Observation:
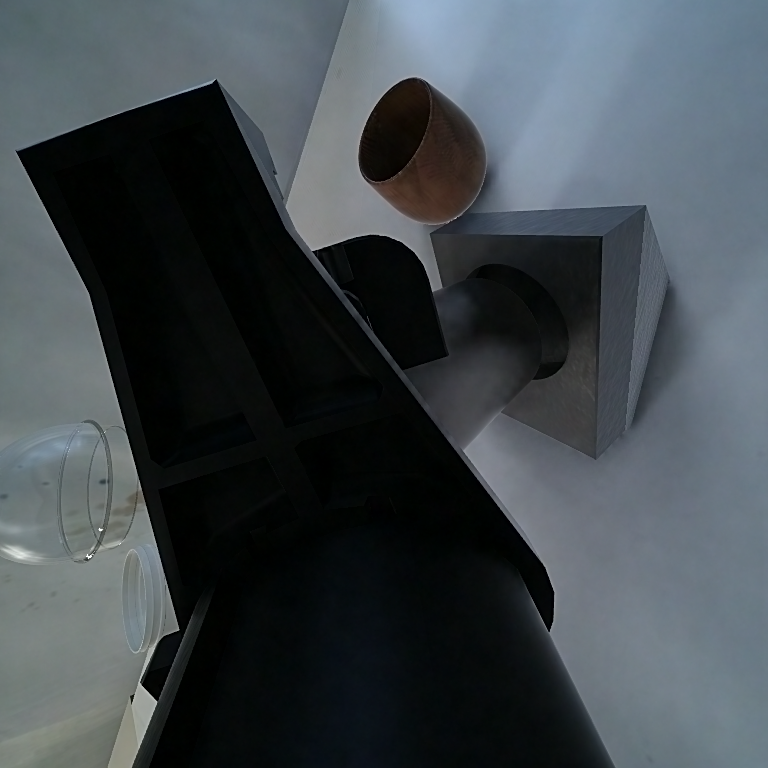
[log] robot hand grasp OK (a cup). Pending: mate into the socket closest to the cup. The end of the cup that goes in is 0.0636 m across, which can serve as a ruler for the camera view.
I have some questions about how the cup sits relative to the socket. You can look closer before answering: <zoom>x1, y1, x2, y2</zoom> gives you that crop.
<zoom>320, 200, 600, 480</zoom>
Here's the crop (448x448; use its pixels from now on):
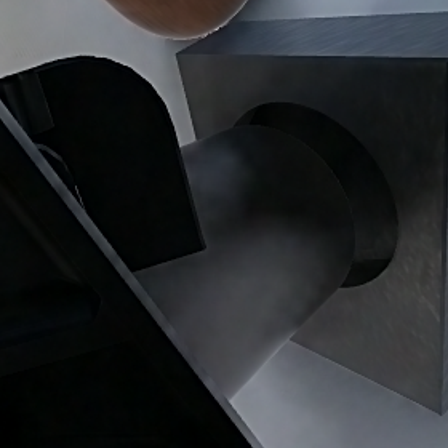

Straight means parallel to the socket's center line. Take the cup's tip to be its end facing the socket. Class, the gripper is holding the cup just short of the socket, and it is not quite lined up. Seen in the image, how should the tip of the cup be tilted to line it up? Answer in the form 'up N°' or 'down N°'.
up 2°

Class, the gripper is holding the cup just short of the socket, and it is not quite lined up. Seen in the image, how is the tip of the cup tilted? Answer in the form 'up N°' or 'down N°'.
down 2°

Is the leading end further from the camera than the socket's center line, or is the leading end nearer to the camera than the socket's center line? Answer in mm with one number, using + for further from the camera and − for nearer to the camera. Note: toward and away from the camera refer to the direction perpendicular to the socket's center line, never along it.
+8

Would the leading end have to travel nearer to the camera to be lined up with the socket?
Yes

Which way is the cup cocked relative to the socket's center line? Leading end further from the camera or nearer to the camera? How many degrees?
10° further

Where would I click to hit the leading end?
(266, 218)

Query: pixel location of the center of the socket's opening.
(300, 201)

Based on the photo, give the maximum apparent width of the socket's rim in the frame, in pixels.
210

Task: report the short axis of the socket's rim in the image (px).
142

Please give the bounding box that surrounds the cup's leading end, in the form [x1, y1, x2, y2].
[194, 124, 358, 303]

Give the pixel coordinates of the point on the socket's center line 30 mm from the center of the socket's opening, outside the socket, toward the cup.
(232, 251)

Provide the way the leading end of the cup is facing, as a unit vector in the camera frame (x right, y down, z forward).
[0.75, -0.46, 0.47]

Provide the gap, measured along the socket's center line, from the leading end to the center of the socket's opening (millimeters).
8

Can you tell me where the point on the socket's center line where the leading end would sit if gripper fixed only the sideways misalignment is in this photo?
(283, 213)

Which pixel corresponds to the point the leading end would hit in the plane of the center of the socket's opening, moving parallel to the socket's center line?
(283, 206)
